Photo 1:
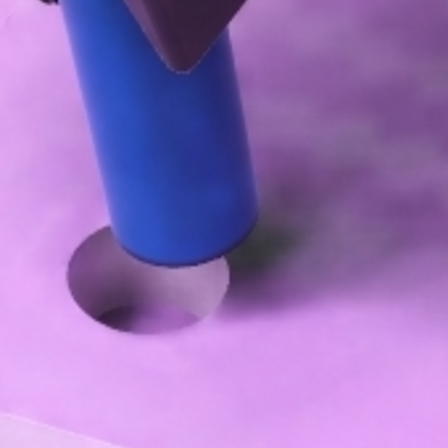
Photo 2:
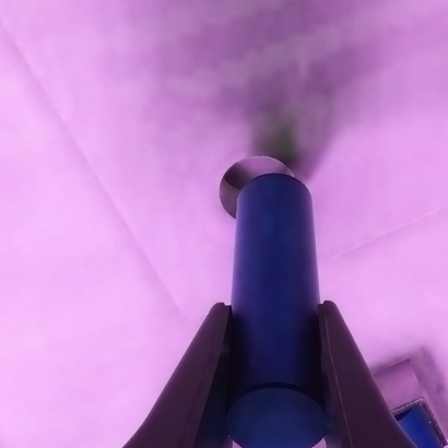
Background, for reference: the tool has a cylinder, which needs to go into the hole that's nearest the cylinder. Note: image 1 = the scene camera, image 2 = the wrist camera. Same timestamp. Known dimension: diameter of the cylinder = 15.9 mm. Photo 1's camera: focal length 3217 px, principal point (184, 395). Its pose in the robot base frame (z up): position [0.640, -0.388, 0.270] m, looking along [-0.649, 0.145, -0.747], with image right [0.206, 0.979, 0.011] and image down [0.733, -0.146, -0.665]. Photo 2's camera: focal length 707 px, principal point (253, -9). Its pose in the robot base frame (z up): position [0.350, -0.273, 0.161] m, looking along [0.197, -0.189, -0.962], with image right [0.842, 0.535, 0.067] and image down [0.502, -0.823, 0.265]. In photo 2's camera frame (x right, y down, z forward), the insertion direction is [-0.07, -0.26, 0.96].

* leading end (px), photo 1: (185, 215)
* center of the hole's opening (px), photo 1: (147, 274)
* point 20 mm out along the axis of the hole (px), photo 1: (148, 140)
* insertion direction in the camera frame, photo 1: [-0.01, 0.66, 0.75]
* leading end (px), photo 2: (274, 202)
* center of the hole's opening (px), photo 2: (257, 190)
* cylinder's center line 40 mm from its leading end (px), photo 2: (275, 367)
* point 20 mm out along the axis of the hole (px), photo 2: (265, 244)
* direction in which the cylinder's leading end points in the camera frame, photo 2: [0.02, -0.38, 0.92]
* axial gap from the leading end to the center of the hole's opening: 9.3 mm
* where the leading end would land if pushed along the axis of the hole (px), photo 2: (270, 179)
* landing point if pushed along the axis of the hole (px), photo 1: (184, 276)
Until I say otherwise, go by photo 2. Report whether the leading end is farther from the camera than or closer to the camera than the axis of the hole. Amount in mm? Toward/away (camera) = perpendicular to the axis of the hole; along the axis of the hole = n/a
closer, 2.3 mm
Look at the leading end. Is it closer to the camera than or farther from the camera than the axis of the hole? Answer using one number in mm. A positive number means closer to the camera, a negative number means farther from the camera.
2.3
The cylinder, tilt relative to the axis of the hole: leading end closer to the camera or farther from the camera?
closer
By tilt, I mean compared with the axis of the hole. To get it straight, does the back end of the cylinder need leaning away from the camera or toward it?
Toward the camera
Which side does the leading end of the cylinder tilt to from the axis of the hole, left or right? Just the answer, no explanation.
right
